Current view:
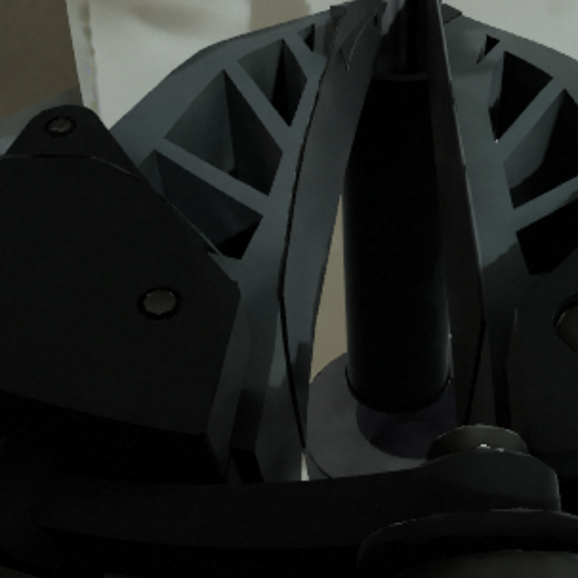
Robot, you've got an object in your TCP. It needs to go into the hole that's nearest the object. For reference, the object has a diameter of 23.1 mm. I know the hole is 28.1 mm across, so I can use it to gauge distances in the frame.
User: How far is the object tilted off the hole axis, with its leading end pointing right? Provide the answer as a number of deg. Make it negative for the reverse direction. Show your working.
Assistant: Leading end at (397, 378)
50 mm back along its center line: (399, 205)
If it were straight, that would be at (392, 211)
The difference has a component of 6.7 px right
At about 5.32 px/mm, that's 6.7 / 5.32 = 1.3 mm
Its tail end leans asin(1.3 / 50) = 1° that way, so its leading end points left
Answer: -1
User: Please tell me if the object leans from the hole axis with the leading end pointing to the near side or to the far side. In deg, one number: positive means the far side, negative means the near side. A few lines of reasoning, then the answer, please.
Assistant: If it were straight, the object would be seen about 40° from end-on
It's seen about 42° from end-on
Its tail end leans 42 - 40 = 2° to the far side, so its leading end points to the near side
Answer: -2
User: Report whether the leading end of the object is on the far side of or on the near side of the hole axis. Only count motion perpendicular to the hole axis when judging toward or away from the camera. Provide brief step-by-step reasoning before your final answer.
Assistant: Leading end at (397, 378), hole at (417, 412)
Gap along the axis ≈ 10.2 mm
Pushed straight in, it lands at (398, 404)
Its miss has a component of 8.4 px to the far side
Scale that way ≈ 3.15 px/mm
Offset = 8.4 / 3.15 = 2.7 mm
Answer: far side
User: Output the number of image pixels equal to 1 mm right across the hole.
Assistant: 4.4
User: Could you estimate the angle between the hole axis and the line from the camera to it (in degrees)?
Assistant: 37°
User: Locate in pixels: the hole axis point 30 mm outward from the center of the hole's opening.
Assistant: (417, 329)
